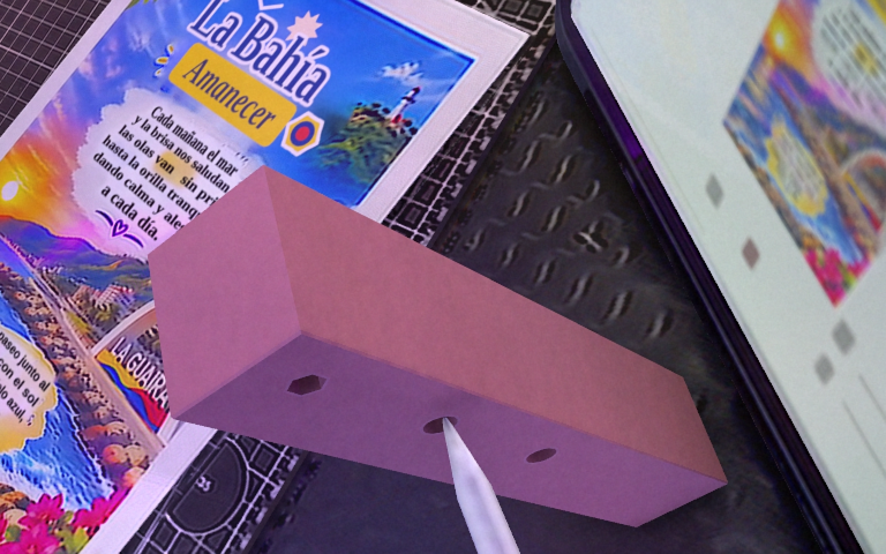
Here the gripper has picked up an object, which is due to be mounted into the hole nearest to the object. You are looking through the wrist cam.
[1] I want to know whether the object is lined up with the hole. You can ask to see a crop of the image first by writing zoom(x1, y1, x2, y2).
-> zoom(290, 304, 540, 554)
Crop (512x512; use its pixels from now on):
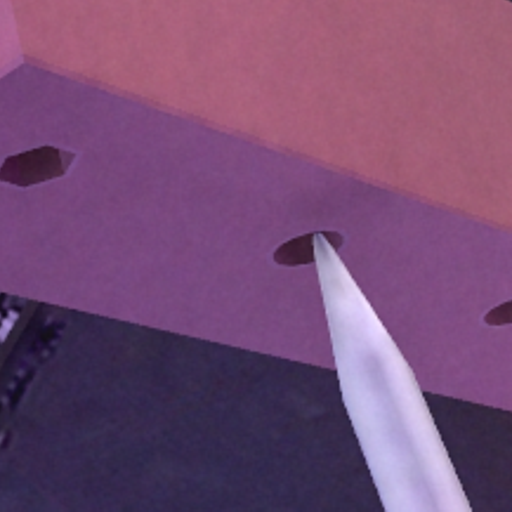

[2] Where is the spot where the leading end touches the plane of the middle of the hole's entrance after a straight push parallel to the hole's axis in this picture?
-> (308, 206)

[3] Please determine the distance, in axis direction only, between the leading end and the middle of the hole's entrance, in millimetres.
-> 3 mm

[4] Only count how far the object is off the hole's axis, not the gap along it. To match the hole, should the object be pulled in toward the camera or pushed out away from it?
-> Pushed out

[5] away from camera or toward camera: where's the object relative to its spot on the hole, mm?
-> toward camera, 9 mm

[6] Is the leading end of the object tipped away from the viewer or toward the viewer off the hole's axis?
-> away

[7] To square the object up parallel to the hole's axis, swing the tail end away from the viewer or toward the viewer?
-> away

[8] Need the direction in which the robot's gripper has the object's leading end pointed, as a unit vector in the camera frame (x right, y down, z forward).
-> [-0.27, -0.56, 0.79]

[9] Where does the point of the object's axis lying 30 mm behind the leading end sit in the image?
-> (417, 482)

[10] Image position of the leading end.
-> (317, 236)

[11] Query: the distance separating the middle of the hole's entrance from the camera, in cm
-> 21.0 cm

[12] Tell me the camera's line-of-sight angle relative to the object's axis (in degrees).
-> 45 degrees
